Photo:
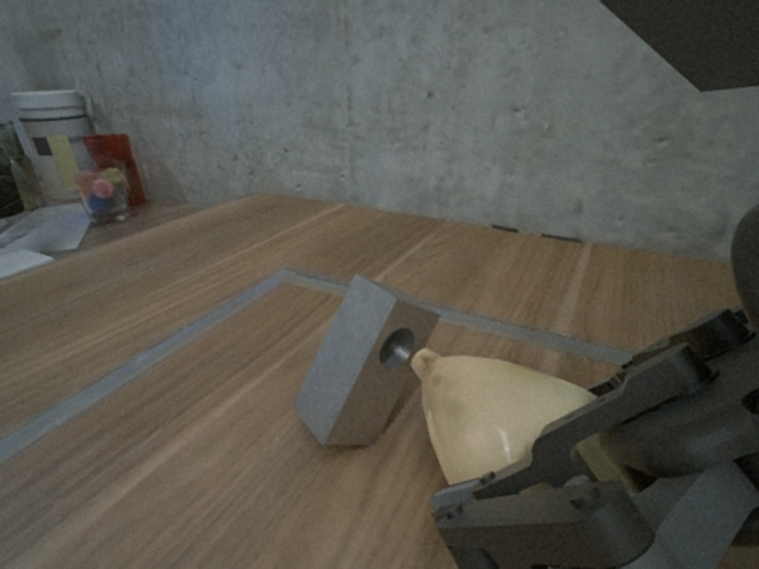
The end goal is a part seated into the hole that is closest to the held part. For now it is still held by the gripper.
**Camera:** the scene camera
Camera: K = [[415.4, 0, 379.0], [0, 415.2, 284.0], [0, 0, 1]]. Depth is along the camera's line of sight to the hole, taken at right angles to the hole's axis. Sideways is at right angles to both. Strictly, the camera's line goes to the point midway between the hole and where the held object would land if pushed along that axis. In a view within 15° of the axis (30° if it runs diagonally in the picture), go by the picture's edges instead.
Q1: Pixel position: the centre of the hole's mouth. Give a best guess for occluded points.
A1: [397, 348]
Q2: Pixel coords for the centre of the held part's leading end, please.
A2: [418, 357]
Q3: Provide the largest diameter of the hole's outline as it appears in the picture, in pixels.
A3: 46 px
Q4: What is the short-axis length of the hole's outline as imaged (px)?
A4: 28 px
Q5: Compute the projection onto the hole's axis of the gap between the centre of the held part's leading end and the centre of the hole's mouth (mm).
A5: 12.2 mm
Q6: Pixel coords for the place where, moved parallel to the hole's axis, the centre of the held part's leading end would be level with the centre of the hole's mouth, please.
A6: [403, 345]
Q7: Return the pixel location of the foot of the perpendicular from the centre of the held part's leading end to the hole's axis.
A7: [413, 360]
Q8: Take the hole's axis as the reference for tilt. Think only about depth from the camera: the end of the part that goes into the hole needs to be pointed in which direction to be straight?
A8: Away from the camera
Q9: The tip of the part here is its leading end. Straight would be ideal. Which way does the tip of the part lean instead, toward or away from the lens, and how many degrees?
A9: Toward the lens, 5.7°
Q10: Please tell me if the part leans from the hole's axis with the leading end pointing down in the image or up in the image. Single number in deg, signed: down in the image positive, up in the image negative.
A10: -5.1
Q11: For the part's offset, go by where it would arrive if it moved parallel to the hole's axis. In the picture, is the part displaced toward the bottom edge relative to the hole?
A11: No
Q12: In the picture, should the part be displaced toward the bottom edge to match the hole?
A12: Yes
